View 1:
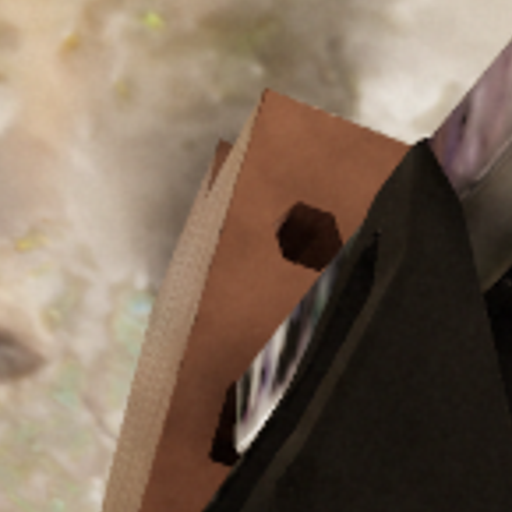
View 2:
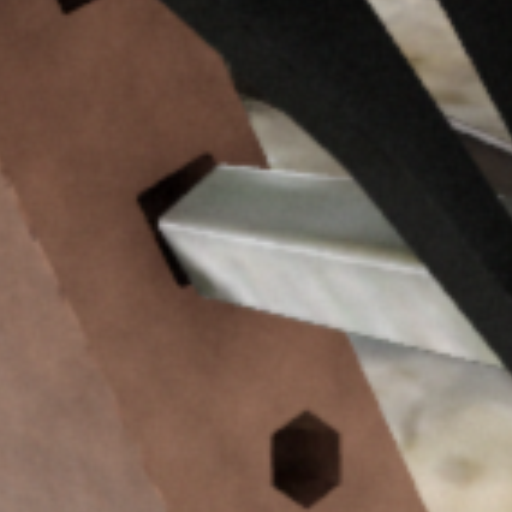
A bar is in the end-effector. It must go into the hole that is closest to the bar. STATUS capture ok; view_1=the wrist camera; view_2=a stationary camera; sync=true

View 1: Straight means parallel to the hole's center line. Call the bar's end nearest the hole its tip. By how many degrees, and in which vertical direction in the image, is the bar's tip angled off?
10° down

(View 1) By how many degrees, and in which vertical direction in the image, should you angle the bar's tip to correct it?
10° up

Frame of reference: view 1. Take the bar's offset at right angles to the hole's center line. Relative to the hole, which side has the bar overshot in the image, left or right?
Right

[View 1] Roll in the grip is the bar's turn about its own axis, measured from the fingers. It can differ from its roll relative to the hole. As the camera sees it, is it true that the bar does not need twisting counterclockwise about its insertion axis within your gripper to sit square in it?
Yes

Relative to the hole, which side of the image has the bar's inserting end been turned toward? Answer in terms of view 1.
Left

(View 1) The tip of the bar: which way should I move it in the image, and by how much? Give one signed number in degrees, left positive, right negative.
-4°

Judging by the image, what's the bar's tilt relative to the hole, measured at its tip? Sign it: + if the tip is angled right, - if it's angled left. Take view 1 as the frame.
-4°

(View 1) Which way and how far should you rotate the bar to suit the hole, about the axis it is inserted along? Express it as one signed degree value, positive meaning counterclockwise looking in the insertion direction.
-11°

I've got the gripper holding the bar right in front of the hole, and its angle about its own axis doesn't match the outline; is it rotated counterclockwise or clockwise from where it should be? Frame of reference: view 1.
It's rotated 11° counterclockwise from where it should be.

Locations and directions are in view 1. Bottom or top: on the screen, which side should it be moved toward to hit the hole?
bottom

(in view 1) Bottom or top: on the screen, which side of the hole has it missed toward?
top
